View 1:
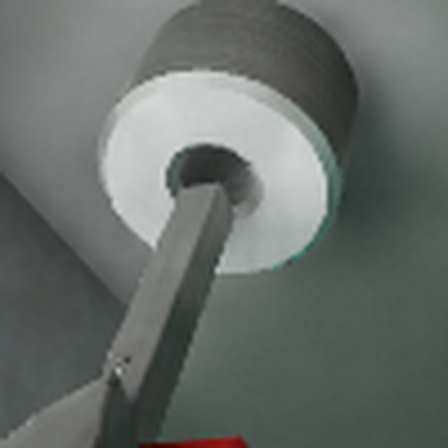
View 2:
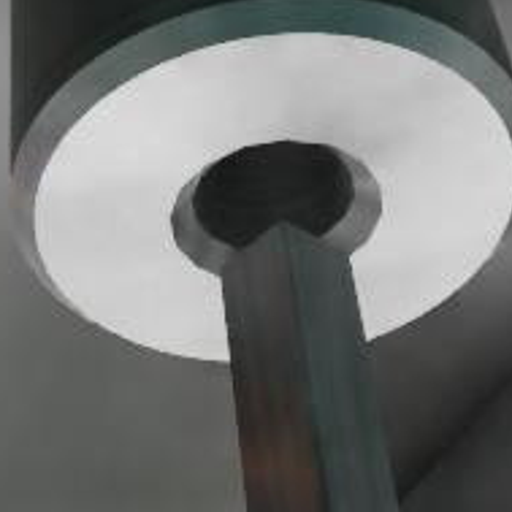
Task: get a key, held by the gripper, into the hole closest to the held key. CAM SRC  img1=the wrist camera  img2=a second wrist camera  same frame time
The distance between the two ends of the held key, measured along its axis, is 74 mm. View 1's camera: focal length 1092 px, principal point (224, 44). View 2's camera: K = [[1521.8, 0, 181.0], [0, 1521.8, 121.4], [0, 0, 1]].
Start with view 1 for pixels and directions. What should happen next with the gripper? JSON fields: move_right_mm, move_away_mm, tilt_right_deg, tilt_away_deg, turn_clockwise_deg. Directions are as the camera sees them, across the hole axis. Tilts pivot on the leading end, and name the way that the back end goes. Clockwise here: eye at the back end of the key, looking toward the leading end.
{"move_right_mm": -0.2, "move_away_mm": 0.0, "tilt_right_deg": 1, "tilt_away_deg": 0, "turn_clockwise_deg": 0}

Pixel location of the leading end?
(208, 202)

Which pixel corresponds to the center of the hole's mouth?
(213, 184)

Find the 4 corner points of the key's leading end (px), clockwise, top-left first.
(179, 187), (221, 179), (237, 217), (195, 223)

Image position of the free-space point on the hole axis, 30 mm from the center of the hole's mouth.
(169, 301)

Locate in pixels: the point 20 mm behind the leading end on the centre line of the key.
(178, 279)

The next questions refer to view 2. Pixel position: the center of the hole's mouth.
(276, 215)

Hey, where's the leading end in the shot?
(283, 259)

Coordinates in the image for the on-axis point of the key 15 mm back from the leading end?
(307, 417)

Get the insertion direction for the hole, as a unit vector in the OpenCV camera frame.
[-0.08, -0.70, 0.71]

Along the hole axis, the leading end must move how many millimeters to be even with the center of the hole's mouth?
5 mm

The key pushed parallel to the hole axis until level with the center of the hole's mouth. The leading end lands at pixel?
(276, 213)

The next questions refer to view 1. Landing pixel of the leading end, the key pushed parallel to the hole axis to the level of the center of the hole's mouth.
(215, 184)

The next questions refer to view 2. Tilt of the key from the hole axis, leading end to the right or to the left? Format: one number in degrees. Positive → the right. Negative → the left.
0
